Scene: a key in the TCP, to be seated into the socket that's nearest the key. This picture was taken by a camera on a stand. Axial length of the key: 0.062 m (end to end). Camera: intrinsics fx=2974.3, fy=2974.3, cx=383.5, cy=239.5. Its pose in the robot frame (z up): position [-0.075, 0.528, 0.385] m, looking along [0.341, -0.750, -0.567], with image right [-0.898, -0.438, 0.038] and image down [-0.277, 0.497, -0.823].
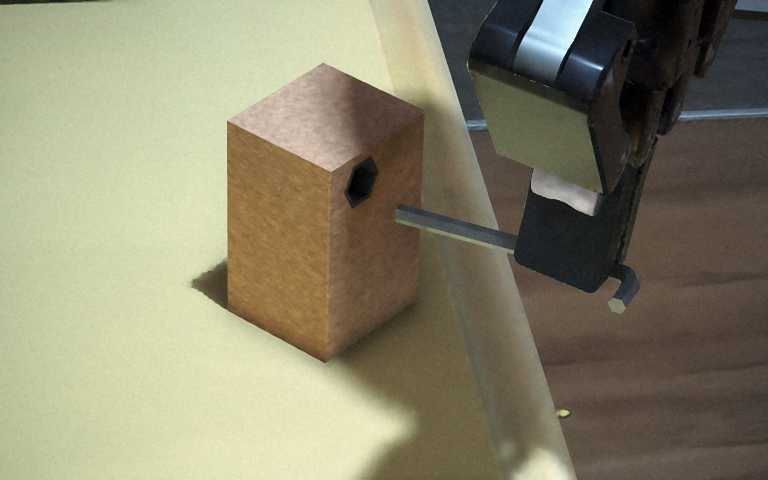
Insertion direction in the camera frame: [-0.77, -0.39, 0.51]
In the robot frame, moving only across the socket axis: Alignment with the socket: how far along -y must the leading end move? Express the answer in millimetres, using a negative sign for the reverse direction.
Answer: -1
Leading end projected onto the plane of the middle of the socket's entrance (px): (363,195)
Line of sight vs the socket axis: 58°
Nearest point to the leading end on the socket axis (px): (396,199)
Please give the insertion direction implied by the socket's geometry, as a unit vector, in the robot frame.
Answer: [0.97, -0.24, 0.00]
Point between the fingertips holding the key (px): (569,263)
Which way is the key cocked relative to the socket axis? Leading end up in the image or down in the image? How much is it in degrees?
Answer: 10° down
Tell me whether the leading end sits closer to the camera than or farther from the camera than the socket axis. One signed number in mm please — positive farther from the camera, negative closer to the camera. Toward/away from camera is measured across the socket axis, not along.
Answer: 3
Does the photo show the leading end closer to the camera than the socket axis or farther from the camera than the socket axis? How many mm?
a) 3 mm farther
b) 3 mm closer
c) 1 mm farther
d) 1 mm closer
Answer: a
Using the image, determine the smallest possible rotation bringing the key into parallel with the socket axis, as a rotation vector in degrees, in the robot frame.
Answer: [0, -2, -14]
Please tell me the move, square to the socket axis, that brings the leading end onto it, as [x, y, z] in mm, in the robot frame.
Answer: [0.2, 0.8, 4.1]
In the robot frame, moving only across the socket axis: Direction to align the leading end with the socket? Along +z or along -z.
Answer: +z
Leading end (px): (397,212)
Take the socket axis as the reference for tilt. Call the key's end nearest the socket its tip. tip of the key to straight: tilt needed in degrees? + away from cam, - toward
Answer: +10°
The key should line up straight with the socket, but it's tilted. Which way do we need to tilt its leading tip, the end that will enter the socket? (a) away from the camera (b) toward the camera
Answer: a
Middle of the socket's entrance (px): (361,182)
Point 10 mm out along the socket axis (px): (394,198)
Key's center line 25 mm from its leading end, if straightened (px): (481,254)
